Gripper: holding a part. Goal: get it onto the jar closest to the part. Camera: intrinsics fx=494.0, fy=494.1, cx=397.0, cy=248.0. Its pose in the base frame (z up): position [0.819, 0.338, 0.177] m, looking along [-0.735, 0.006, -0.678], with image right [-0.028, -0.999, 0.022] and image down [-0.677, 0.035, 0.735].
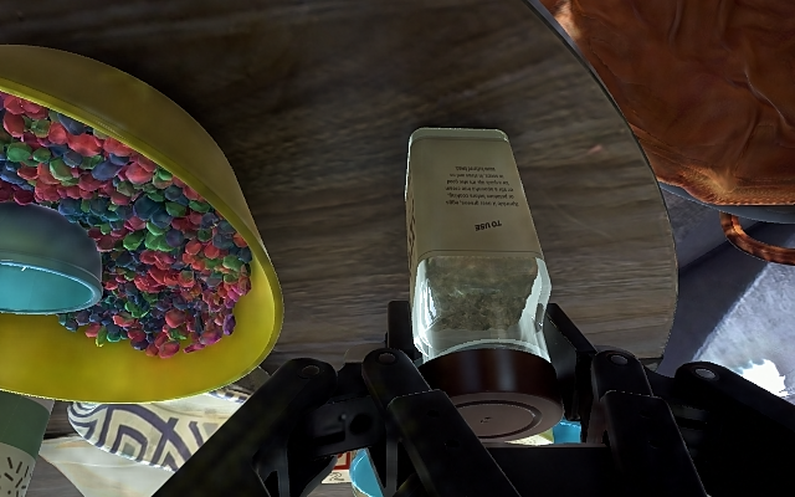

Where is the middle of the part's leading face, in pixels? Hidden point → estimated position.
(481, 380)
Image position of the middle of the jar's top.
(486, 372)
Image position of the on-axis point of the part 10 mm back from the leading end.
(484, 413)
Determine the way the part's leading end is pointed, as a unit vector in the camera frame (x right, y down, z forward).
[0.00, -0.78, 0.62]
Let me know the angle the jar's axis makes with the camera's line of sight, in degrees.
62
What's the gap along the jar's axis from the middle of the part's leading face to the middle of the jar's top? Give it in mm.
2.1 mm
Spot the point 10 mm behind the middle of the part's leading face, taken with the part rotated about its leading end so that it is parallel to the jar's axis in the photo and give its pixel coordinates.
(485, 412)
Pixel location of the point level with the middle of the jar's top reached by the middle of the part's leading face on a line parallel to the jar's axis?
(480, 374)
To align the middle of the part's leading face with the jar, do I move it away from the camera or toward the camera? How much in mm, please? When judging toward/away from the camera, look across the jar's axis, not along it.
0.7 mm toward
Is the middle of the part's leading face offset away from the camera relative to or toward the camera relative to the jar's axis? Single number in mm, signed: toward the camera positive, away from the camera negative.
-0.7
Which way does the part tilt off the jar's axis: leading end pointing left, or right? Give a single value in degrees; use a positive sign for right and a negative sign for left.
2
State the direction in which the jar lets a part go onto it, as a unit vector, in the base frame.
[0.00, 0.00, -1.00]
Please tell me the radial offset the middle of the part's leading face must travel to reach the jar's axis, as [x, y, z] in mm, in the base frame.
[1.1, -1.9, 0.0]
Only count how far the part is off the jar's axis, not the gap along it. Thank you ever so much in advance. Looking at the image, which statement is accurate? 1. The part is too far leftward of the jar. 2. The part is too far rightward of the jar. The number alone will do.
1
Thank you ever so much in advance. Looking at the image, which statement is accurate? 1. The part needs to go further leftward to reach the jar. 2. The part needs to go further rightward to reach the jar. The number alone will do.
2
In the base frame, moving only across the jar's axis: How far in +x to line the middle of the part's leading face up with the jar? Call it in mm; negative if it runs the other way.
1.1
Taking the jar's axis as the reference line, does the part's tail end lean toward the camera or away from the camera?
away
